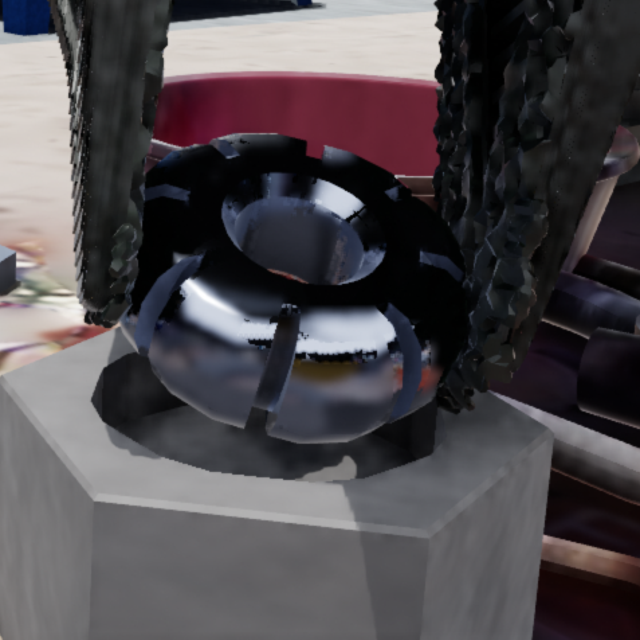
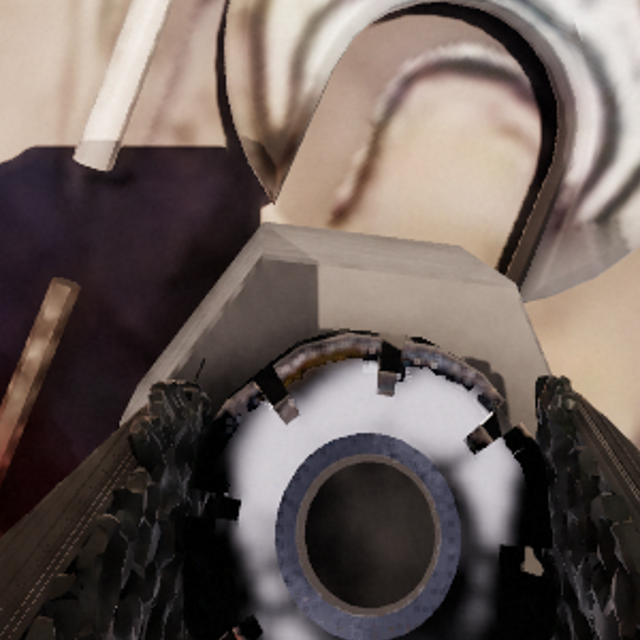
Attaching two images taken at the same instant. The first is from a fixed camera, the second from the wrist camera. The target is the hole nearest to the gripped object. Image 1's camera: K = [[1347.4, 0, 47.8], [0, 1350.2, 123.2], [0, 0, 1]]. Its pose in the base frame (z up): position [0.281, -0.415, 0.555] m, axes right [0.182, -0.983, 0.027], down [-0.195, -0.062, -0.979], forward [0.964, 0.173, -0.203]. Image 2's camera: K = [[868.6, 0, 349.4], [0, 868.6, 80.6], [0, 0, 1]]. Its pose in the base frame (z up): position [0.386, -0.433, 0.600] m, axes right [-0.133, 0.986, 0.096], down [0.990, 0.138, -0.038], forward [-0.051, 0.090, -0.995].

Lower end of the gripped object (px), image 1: (271, 325)
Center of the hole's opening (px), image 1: (265, 400)
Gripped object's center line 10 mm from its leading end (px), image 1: (291, 262)
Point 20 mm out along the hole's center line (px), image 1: (276, 235)
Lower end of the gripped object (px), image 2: (370, 532)
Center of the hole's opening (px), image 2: (361, 496)
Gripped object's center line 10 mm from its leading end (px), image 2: (368, 532)
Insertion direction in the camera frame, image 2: [-0.10, 0.04, 0.99]
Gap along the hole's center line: 9 mm
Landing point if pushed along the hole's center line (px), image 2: (361, 496)
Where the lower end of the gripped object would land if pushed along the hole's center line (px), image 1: (266, 400)
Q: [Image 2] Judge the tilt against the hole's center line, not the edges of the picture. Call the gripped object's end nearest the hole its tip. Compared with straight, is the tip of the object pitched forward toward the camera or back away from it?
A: The tip is pitched back away from the camera.
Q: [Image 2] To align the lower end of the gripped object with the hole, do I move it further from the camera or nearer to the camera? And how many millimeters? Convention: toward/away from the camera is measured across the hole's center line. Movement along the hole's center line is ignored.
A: 0 mm
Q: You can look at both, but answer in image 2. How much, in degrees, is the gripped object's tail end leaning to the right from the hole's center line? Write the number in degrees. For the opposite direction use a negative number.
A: -1
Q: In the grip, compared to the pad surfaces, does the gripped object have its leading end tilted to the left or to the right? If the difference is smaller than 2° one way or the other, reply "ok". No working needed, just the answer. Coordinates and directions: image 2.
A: ok
